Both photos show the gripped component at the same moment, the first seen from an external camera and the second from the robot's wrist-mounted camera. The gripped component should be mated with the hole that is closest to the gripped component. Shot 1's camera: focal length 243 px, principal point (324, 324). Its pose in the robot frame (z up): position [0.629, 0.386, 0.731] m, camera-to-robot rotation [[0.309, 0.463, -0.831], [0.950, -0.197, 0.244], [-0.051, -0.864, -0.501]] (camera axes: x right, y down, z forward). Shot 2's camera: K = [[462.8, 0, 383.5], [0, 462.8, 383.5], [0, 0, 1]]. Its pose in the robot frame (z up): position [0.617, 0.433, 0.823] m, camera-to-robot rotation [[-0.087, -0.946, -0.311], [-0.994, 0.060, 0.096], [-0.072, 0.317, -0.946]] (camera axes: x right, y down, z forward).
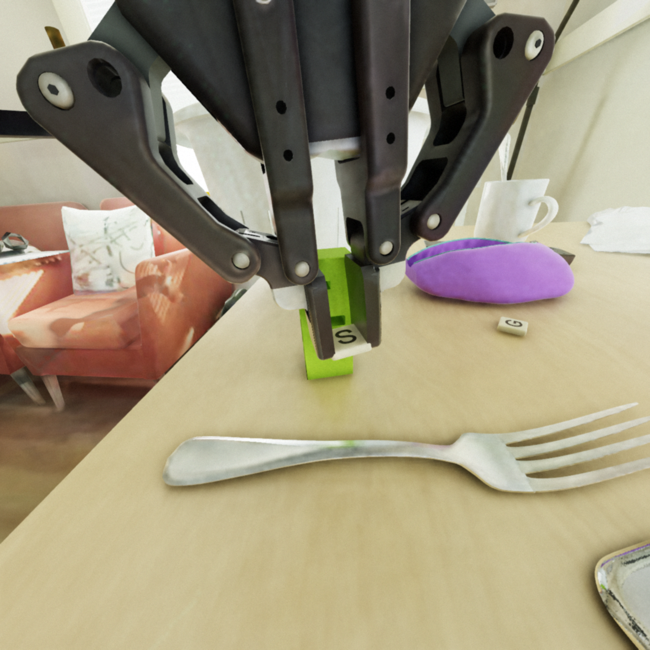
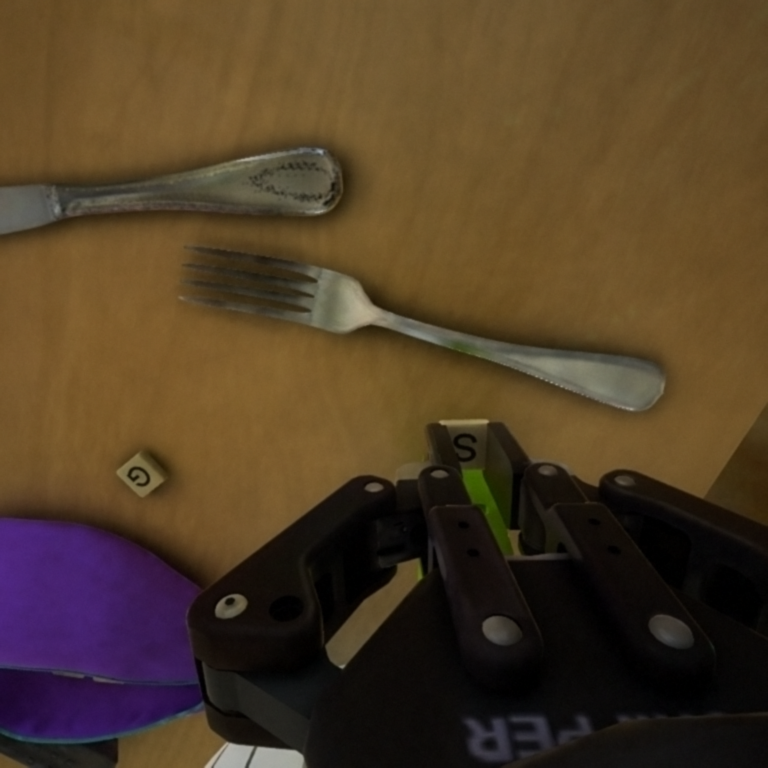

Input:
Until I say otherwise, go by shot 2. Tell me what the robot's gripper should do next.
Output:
Swing the gripped component's back end 4.6° right, pivoting on its leading end. Turn it 6.1° clockwise, as seen from its back end. Move the gripped component 2.0 mm right and 6.3 mm to the far side. Then slide it straight in.
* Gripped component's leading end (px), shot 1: (340, 330)
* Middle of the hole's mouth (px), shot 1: (328, 322)
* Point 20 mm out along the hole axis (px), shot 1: (334, 340)
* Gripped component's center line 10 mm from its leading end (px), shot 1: (346, 341)
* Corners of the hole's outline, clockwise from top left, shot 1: (310, 319), (345, 315), (345, 324), (310, 328)
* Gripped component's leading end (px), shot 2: (462, 468)
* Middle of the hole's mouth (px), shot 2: (462, 506)
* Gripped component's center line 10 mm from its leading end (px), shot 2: (463, 443)
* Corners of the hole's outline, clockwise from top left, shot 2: (436, 499), (487, 504), (489, 514), (436, 508)
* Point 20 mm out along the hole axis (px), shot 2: (468, 462)
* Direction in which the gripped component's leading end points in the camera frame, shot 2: [0.01, 0.95, 0.31]
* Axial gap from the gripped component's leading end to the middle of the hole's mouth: 20.3 mm
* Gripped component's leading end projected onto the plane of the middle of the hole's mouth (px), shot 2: (455, 514)
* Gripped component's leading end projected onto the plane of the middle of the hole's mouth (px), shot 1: (332, 312)
